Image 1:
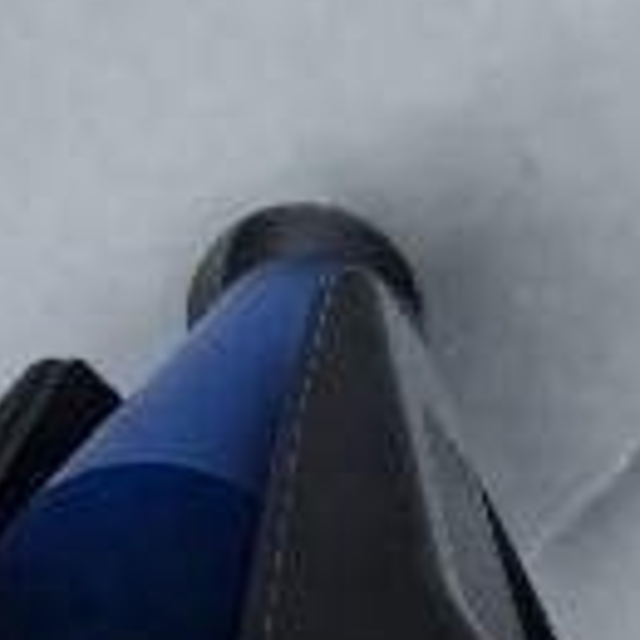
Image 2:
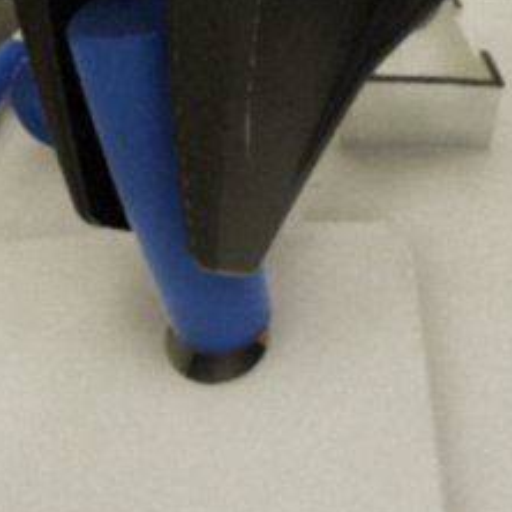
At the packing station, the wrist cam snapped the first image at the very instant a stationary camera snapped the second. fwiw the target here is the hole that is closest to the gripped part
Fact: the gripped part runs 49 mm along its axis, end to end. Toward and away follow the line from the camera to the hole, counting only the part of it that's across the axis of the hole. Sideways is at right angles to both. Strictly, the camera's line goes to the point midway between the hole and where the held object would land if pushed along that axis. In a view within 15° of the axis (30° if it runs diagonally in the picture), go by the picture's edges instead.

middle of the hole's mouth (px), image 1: (303, 321)
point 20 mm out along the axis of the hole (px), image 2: (188, 251)
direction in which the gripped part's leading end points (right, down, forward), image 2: [-0.05, 0.56, 0.83]
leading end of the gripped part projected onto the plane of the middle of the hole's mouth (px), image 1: (320, 356)
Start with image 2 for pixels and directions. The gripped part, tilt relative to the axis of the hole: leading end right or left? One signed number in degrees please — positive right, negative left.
-1
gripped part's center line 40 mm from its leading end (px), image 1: (195, 566)
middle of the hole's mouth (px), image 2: (216, 335)
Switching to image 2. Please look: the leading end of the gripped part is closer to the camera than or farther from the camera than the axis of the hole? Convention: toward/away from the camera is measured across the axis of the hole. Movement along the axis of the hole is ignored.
farther
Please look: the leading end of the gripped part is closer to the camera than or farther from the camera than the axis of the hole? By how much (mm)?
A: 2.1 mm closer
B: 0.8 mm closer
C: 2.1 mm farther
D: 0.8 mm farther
C
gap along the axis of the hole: 2.4 mm
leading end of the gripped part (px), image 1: (315, 363)
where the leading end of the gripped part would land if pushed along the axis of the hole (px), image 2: (223, 321)
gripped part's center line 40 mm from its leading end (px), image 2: (166, 85)
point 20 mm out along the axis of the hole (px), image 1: (254, 389)
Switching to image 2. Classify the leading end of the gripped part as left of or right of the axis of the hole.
right
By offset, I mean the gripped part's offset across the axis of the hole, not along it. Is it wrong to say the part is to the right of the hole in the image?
No
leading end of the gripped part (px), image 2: (221, 312)
